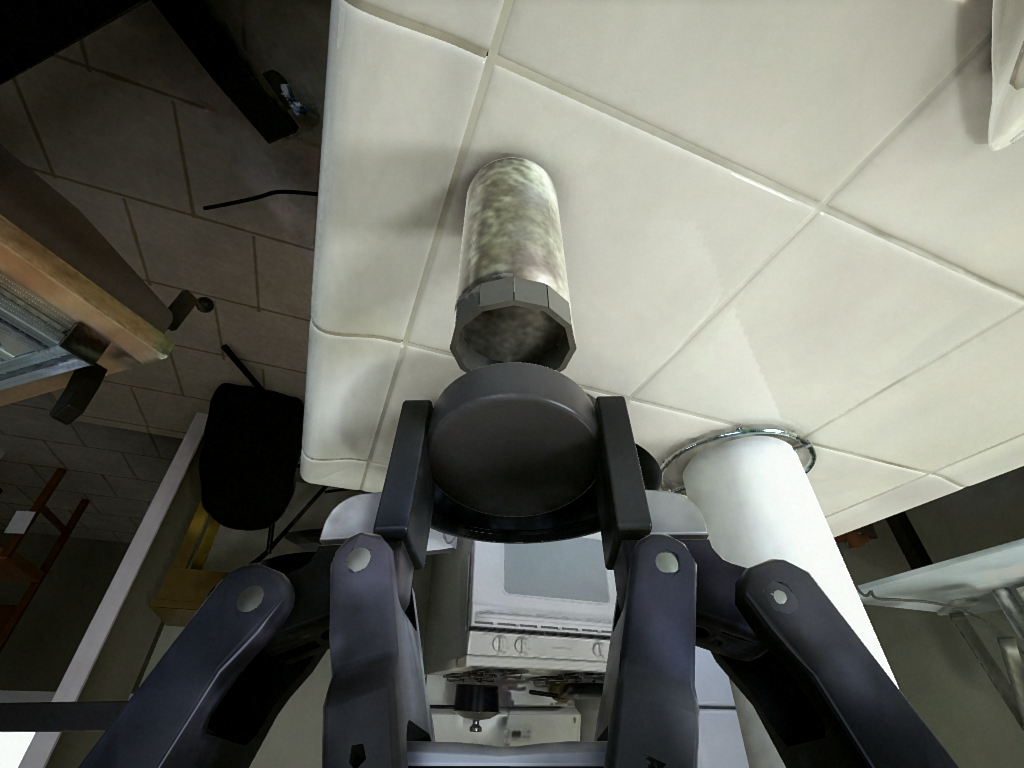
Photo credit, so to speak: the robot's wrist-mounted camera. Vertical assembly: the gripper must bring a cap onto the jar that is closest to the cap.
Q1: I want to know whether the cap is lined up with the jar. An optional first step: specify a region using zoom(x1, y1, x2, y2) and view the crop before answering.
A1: zoom(350, 250, 640, 540)
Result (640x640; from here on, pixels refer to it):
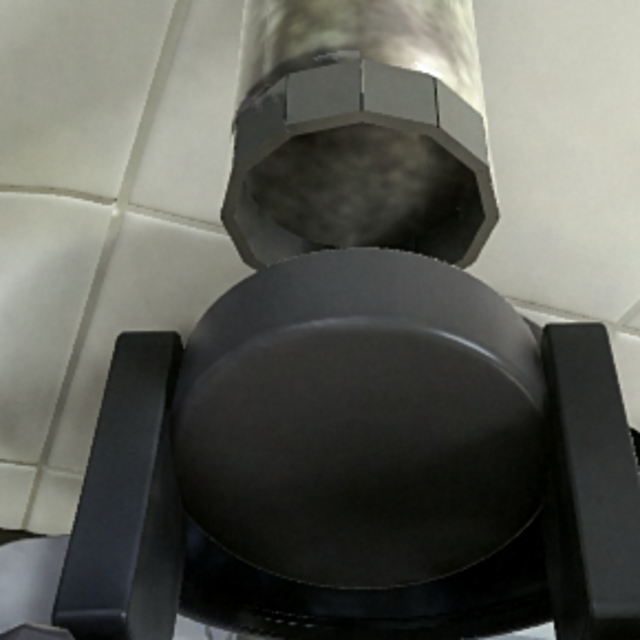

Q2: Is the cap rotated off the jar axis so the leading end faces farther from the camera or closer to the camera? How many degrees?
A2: farther, 14°

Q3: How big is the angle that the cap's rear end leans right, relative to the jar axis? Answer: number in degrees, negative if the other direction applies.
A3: 0
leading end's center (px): (361, 394)
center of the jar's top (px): (359, 218)
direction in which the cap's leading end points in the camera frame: [0.00, -0.62, 0.78]

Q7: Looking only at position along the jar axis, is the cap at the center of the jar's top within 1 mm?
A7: no
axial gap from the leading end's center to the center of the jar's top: 29.4 mm
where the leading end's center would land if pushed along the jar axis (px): (360, 219)
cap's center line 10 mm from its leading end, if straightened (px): (362, 465)
